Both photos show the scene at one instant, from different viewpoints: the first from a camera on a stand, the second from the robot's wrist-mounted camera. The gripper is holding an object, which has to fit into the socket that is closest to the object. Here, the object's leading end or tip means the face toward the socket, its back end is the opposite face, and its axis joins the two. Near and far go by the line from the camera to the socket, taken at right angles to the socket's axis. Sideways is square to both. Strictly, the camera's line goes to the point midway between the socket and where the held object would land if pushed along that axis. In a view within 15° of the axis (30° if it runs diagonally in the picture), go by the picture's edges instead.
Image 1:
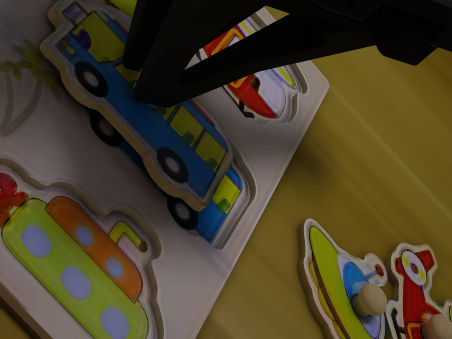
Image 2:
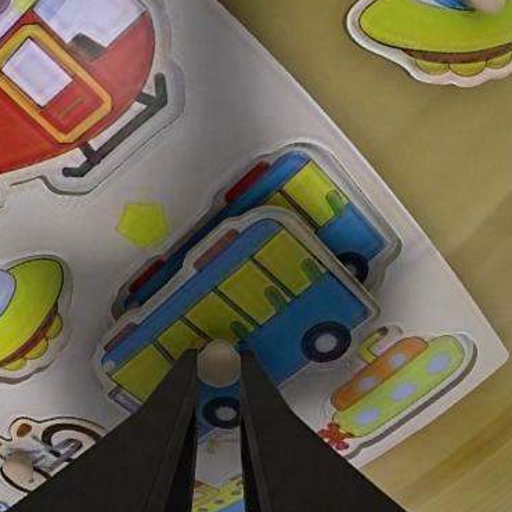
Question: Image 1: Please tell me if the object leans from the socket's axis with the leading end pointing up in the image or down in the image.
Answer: down
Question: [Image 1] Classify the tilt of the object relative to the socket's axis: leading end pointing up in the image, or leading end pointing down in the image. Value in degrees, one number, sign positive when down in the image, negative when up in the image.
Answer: +2
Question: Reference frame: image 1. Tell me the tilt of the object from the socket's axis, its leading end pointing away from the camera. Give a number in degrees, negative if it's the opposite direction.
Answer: -7
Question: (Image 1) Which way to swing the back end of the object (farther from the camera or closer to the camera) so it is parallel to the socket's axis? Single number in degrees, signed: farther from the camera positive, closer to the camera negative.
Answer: -7
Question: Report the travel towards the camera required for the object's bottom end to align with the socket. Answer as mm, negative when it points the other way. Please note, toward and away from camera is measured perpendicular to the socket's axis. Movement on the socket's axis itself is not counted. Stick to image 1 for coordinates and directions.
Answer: -6.7
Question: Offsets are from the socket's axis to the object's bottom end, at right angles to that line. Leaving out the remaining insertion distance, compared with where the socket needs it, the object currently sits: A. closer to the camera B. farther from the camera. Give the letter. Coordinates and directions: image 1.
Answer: A
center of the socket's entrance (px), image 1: [161, 132]
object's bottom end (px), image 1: [133, 99]
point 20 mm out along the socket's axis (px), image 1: [201, 101]
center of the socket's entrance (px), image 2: [248, 295]
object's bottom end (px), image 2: [222, 348]
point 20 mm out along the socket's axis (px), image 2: [258, 342]
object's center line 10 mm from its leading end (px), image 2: [220, 370]
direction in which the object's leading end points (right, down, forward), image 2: [-0.01, -0.33, 0.94]
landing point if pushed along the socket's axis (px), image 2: [221, 338]
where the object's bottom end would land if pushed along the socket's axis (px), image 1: [125, 105]
